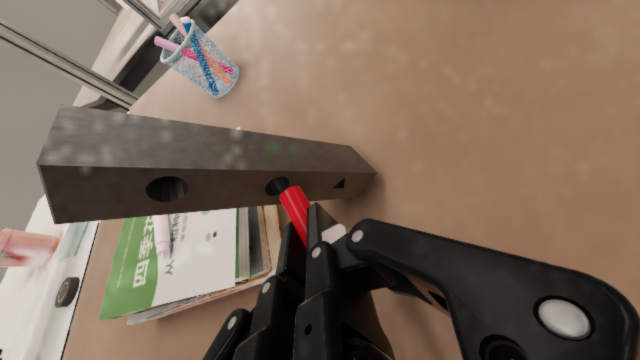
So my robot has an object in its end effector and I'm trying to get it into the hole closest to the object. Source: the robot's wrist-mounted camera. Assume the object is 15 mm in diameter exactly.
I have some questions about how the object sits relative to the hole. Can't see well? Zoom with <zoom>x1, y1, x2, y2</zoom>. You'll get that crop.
<zoom>230, 150, 330, 250</zoom>
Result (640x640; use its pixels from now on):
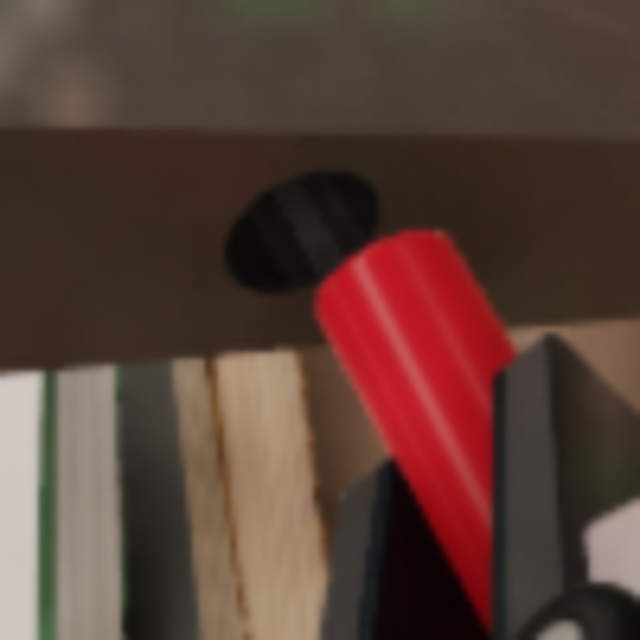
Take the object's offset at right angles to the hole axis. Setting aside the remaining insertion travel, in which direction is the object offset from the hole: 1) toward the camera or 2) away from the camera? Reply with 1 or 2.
1
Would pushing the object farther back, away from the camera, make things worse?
No
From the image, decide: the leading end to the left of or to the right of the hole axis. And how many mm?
right, 5 mm
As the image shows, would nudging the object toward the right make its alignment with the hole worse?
Yes
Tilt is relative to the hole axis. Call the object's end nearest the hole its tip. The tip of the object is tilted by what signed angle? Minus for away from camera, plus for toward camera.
+11°
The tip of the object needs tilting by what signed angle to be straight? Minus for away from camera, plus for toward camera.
-11°
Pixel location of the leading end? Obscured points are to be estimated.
[380, 271]
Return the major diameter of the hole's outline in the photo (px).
169 px
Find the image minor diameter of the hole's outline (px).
105 px
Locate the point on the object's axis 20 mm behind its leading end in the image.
[476, 441]
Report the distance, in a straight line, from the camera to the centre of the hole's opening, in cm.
14.8 cm
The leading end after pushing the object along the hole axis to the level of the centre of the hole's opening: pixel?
[333, 193]
